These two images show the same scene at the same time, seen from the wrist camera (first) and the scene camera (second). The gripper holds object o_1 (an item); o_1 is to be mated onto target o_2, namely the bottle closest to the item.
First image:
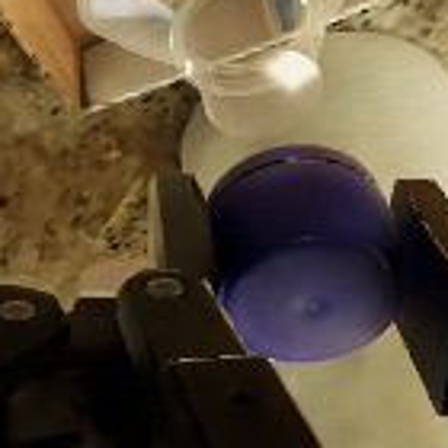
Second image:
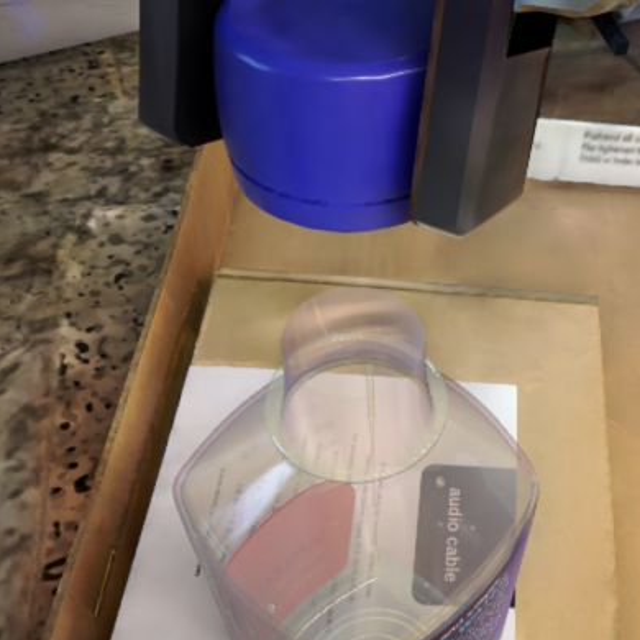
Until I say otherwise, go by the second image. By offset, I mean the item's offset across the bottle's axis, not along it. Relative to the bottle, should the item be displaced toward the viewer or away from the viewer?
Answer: Toward the viewer
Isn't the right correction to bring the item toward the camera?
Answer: Yes
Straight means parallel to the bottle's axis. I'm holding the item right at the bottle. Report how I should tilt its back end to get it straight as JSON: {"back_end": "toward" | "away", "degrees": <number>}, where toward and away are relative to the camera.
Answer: {"back_end": "toward", "degrees": 8}
